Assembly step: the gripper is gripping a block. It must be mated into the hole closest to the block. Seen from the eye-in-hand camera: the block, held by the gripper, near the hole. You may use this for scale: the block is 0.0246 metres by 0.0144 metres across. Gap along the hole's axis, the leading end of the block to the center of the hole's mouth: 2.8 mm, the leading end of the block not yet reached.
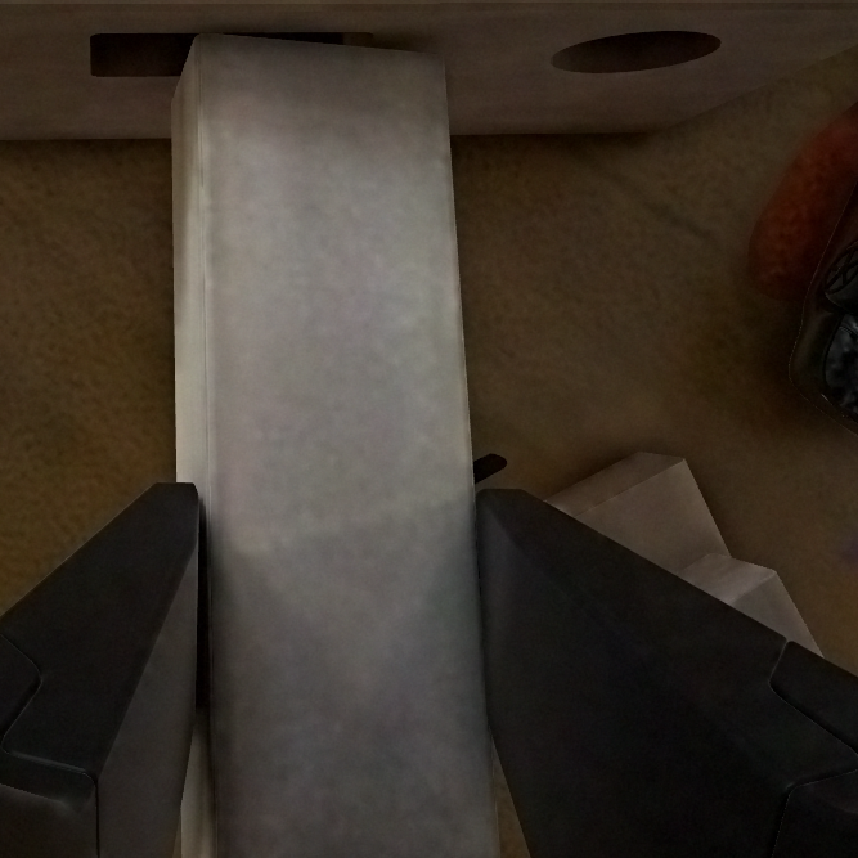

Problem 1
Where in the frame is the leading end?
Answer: (303, 79)
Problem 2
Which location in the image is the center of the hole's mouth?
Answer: (225, 55)
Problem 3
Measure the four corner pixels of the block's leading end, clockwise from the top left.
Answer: (195, 29), (447, 52), (396, 122), (169, 104)
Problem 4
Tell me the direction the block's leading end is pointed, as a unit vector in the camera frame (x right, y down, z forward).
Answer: [-0.02, -0.97, 0.23]
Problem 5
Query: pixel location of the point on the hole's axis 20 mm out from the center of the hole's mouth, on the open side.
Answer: (230, 256)
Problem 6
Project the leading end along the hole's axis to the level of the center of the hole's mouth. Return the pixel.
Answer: (302, 51)
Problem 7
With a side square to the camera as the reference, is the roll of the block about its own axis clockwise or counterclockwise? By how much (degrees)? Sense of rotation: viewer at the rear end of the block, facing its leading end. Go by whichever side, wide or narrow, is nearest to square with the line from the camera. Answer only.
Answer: Clockwise, 17 degrees
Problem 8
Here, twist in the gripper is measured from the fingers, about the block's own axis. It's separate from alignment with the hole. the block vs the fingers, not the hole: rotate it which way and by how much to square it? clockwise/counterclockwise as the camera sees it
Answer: counterclockwise, 11°
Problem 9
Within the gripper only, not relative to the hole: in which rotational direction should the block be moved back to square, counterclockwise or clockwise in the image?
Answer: Counterclockwise
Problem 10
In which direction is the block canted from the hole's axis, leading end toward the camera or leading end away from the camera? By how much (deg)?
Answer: Away, 16 degrees
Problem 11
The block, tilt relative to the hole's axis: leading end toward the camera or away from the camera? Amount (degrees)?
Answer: Away, 16 degrees
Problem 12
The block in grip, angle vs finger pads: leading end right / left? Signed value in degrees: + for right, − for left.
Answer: -2
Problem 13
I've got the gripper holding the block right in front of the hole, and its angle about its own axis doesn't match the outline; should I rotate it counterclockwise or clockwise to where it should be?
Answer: Rotate it 7° counterclockwise.
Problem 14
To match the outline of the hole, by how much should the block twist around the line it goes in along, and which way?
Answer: Anticlockwise, 7°.
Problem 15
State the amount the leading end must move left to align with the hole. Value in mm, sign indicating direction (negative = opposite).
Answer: 7.7
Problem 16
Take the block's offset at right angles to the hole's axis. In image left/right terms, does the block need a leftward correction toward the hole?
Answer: Yes
